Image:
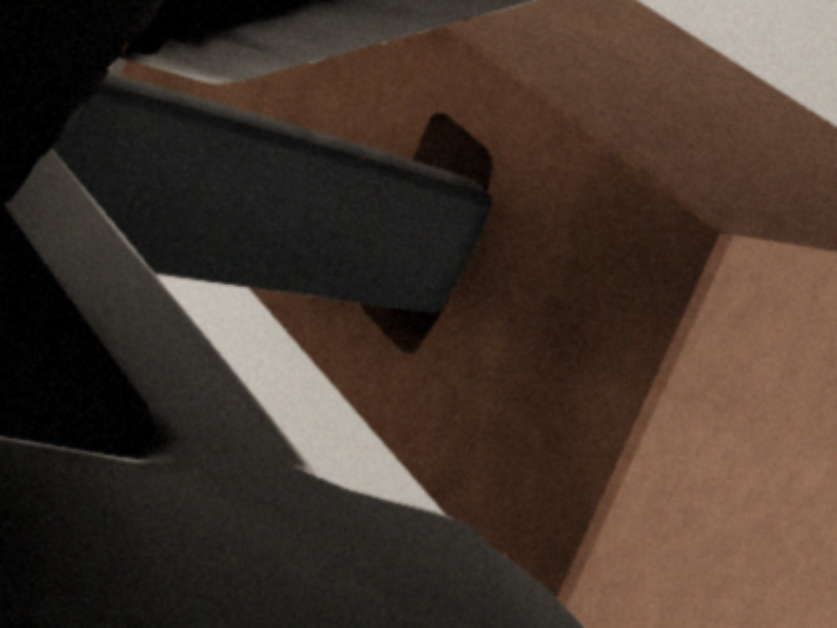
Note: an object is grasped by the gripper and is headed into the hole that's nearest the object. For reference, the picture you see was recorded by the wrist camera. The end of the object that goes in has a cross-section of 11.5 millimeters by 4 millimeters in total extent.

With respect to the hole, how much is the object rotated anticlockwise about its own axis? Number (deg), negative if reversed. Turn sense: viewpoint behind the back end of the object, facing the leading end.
-1
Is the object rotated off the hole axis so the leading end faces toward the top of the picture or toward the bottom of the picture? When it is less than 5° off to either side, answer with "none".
none
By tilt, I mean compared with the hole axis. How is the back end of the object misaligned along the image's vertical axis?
Tilted up
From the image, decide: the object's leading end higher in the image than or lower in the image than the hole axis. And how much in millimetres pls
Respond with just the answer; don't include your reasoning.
0.6 mm lower
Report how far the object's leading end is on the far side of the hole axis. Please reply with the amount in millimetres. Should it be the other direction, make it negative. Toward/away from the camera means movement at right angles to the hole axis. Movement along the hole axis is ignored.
-9.5
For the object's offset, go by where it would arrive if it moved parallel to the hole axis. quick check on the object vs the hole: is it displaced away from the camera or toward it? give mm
toward the camera, 9.5 mm
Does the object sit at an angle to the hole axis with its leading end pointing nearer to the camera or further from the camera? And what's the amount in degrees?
4° further
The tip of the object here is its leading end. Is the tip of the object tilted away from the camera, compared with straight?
Yes
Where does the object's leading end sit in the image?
x=465, y=249
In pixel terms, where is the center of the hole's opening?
x=427, y=235
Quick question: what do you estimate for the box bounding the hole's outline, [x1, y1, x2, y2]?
[359, 113, 491, 353]
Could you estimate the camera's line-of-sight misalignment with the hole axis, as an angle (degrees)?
51
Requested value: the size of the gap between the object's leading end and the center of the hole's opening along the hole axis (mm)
4.3
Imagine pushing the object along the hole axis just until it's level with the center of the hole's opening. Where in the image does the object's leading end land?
x=511, y=256
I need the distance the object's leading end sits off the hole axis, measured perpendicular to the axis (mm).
9.6
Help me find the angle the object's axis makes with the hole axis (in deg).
5
